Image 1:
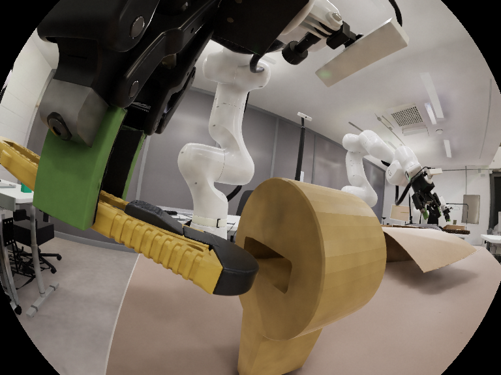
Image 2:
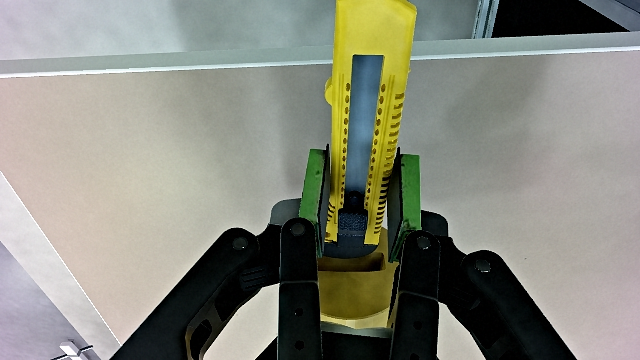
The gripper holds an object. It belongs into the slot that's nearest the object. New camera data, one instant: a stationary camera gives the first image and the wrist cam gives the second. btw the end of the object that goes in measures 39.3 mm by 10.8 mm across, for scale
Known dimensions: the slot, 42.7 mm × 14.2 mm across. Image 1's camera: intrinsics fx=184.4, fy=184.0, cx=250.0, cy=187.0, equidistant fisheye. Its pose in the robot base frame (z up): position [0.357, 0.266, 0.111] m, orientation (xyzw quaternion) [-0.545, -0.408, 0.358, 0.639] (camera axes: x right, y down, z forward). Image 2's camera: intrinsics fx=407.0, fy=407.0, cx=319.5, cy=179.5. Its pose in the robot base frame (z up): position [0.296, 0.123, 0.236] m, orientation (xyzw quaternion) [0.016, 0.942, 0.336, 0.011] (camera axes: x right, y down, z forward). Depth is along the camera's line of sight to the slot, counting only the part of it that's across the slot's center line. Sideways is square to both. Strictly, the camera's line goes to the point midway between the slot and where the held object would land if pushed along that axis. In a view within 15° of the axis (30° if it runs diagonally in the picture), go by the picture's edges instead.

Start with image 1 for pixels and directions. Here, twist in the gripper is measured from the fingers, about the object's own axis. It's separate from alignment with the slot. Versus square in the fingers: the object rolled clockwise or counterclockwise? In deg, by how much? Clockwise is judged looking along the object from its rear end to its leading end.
counterclockwise, 2°
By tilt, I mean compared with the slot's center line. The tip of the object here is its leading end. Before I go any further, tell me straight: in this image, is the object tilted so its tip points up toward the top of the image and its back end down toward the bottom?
No
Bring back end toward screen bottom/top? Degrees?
Toward screen bottom, 13°
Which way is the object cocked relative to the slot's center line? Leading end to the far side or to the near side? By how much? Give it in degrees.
far side, 5°
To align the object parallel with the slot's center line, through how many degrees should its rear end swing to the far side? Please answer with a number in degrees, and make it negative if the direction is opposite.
5
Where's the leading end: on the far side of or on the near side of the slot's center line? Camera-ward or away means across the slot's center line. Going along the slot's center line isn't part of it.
near side
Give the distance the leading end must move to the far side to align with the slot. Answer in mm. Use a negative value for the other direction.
2.8
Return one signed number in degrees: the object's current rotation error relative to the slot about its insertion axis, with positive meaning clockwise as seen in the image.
4
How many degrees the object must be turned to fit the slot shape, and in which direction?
4° counterclockwise
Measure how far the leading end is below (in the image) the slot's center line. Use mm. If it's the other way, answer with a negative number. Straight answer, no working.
3.0
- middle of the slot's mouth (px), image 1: x=261, y=259
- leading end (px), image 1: x=250, y=266
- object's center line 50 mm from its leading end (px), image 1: x=125, y=225
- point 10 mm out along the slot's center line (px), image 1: x=240, y=260
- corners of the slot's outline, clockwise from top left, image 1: x=245, y=234, x=293, y=259, x=286, y=296, x=242, y=259
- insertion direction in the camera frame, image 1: [0.91, 0.15, 0.39]
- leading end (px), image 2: x=340, y=251
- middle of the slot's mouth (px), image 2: x=347, y=261
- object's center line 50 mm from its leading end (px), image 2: x=342, y=202
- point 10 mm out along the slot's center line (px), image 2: x=347, y=250
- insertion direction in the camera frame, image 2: [0.02, 0.77, 0.63]
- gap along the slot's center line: 6.6 mm
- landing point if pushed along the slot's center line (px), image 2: x=340, y=259
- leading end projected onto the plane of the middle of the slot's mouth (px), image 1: x=265, y=266
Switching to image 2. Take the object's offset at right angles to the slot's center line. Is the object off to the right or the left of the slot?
It's off to the left.
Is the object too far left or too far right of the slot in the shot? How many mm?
Left, 3.8 mm
